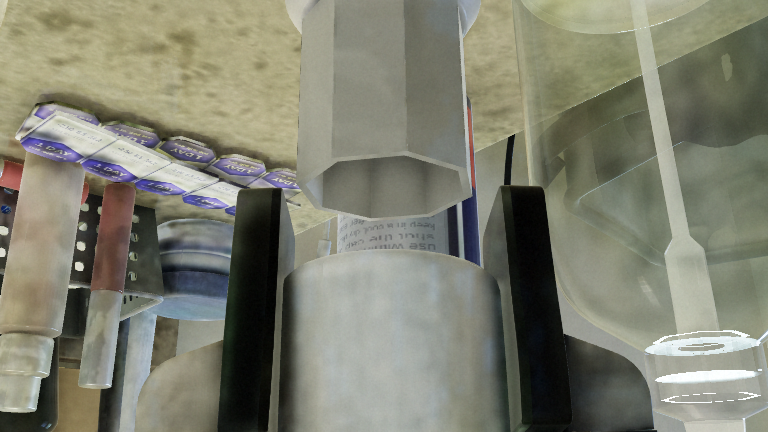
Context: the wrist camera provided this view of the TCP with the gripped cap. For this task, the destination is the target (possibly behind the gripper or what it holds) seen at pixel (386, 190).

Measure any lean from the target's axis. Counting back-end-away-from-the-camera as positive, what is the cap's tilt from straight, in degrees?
-4 degrees
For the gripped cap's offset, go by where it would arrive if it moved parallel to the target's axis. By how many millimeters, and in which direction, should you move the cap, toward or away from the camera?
2.2 mm toward the camera
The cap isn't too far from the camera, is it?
Yes, it is.
